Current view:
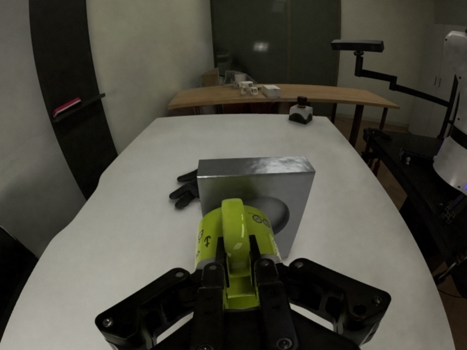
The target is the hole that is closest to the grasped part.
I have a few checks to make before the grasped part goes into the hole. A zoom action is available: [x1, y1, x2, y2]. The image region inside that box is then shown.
[120, 130, 340, 350]
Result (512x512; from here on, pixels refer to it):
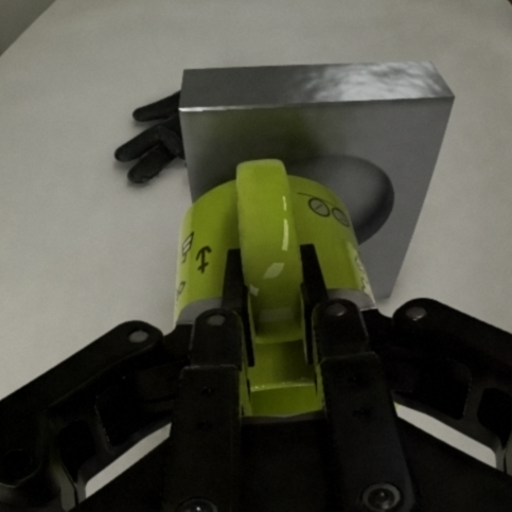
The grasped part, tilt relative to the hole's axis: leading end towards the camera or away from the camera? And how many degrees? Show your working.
If it were straight, the grasped part would be seen about 52° from end-on
It's seen about 50° from end-on
Its back end leans 52 - 50 = 2° towards the camera, so its leading end points away from the camera
So: Away, 2°
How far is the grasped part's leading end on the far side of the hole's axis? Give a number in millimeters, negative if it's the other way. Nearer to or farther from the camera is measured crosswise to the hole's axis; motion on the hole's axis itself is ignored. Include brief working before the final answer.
Leading end at (265, 236), hole at (317, 213)
Gap along the axis ≈ 18.8 mm
Pushed straight in, it lands at (262, 207)
Its miss has a component of 13.4 px towards the camera
Scale that way ≈ 1.25 px/mm
Offset = 13.4 / 1.25 = 10.7 mm
So: -10.7
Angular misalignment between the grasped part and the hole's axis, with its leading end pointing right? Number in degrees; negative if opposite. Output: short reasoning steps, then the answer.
Leading end at (265, 236)
50 mm back along its center line: (275, 324)
If it were straight, that would be at (274, 326)
The difference has a component of 1.1 px right
At about 2.39 px/mm, that's 1.1 / 2.39 = 0.5 mm
Its back end leans asin(0.5 / 50) = 1° that way, so its leading end points left
So: -1
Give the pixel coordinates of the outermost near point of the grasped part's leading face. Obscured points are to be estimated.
(252, 174)
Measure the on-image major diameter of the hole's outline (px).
159 px
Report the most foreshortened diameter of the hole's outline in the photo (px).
103 px
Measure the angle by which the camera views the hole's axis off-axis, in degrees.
50°
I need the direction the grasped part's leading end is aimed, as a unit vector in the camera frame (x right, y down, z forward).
[-0.08, -0.56, 0.83]
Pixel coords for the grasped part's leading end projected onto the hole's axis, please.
(322, 240)
